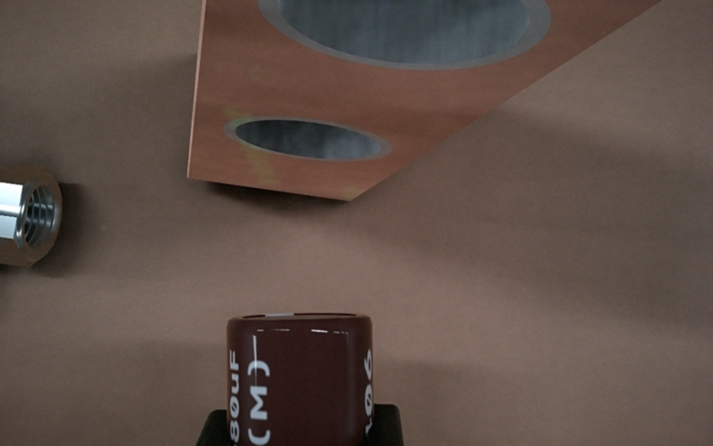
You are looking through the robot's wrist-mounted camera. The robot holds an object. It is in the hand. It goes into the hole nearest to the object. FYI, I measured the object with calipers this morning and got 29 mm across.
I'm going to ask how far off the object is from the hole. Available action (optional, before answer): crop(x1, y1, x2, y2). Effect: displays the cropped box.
crop(150, 6, 590, 446)
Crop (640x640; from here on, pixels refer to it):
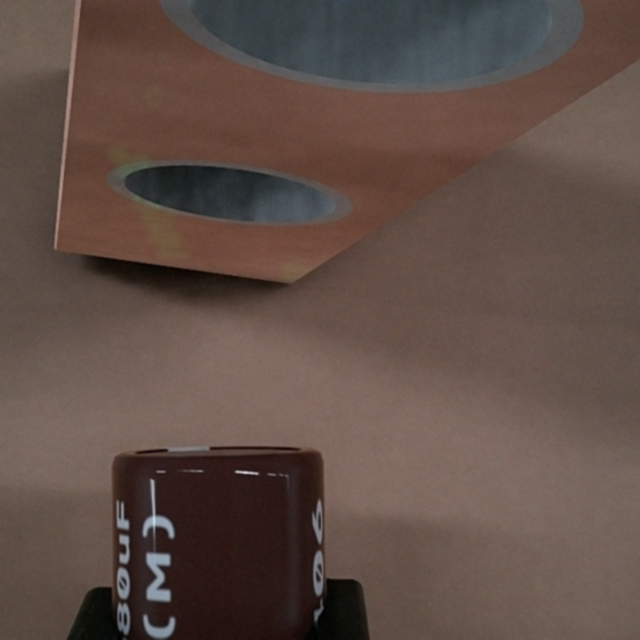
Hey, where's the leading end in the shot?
[218, 450]
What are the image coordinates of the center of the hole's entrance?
[230, 196]
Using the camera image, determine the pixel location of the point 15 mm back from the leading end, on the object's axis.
[219, 560]
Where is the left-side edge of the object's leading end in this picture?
[112, 452]
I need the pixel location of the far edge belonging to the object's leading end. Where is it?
[217, 445]
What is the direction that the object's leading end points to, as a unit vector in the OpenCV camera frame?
[-0.02, -1.00, 0.07]
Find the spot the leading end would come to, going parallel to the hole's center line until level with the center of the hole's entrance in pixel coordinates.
[246, 197]
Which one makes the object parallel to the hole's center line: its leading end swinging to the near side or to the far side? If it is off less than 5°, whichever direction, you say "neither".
neither
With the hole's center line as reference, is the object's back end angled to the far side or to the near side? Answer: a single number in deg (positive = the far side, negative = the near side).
4
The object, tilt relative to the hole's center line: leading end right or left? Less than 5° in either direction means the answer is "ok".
Left
